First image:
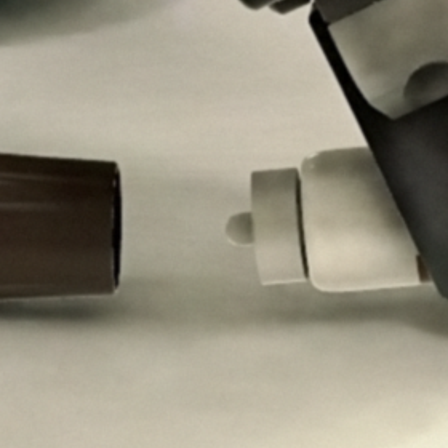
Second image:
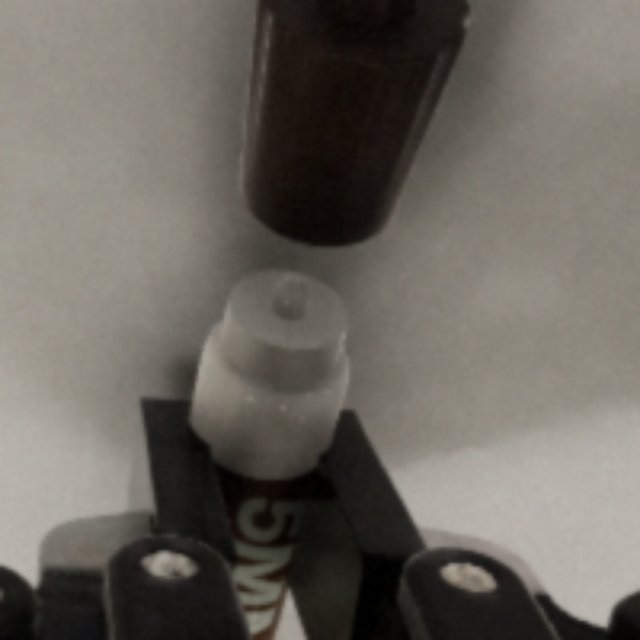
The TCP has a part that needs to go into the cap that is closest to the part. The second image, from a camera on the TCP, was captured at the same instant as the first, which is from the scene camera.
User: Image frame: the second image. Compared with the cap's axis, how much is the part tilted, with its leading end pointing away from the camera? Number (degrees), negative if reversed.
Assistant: 7

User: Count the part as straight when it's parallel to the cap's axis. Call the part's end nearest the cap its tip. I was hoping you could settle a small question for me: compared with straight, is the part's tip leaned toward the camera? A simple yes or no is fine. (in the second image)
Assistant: No
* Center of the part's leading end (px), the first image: (224, 230)
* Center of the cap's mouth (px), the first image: (116, 228)
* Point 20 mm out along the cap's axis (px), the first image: (286, 231)
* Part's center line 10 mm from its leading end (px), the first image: (309, 223)
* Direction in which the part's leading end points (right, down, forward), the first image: [-1.00, 0.09, 0.04]
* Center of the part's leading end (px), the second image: (295, 281)
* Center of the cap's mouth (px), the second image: (316, 194)
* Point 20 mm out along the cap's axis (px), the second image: (284, 326)
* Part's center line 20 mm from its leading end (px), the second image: (263, 412)
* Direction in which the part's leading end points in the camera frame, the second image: [0.09, -0.75, -0.65]
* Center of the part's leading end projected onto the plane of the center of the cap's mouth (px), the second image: (316, 193)
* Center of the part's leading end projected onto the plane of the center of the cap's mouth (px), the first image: (116, 229)

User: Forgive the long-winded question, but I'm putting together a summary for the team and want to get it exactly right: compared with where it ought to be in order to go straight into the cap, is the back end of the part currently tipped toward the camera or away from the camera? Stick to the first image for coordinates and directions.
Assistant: Toward
